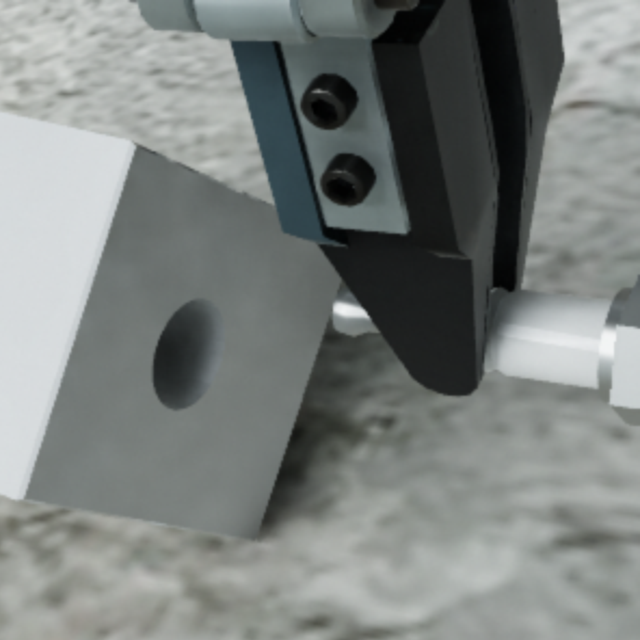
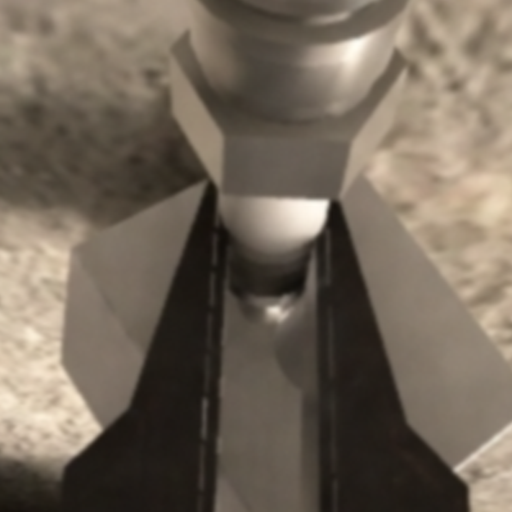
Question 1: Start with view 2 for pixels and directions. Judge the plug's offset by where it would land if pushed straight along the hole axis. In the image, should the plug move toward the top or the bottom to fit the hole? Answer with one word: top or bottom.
top
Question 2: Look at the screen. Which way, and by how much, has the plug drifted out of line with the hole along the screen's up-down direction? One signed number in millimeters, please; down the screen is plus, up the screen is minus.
+2 mm
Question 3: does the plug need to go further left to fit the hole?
no
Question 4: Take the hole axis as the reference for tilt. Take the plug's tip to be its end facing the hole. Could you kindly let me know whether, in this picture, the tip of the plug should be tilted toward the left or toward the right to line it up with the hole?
The tip should be tilted toward the left.
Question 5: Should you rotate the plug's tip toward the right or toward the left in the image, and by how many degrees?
Toward the left, 11°
